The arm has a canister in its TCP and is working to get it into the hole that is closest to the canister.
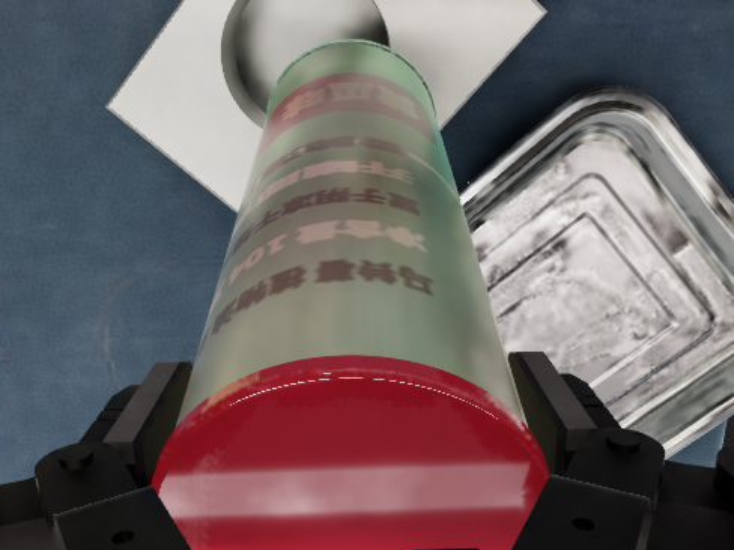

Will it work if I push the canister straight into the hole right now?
No. Tilt the canister's rear end 12° toward the top of the picture, pivoting on its leading end. Move the canister 19 mm to the left and 26 mm toward the top of the picture. Then guide it straight in.
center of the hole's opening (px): (305, 56)
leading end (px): (350, 125)
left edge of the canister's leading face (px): (266, 126)
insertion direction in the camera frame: [0.03, -0.35, 0.94]
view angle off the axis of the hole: 6°
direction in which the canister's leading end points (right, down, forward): [0.00, -0.53, 0.85]
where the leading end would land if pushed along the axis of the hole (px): (351, 121)
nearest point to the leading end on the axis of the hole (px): (303, 58)
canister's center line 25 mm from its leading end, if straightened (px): (349, 135)
